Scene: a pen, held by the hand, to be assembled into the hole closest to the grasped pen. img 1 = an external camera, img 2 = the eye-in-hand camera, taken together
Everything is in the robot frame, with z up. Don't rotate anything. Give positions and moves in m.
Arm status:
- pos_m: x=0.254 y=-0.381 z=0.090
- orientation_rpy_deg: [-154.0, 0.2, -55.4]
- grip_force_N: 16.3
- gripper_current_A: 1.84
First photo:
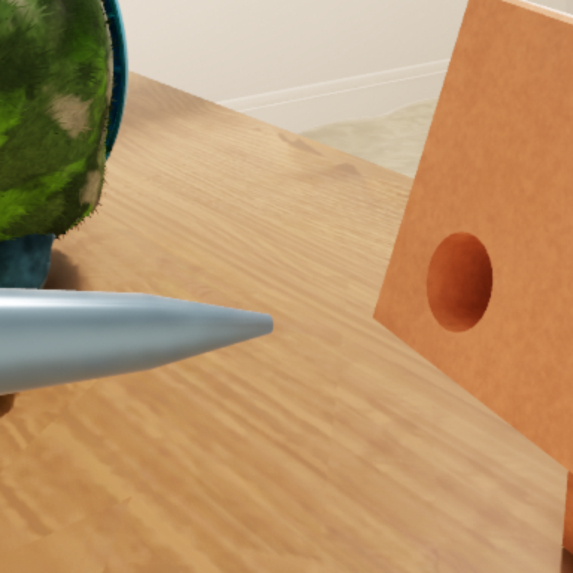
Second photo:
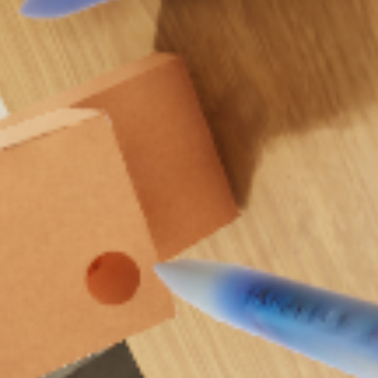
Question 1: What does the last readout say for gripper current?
1.84 A
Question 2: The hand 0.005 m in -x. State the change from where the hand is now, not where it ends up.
x=-0.005 y=0.000 z=0.000
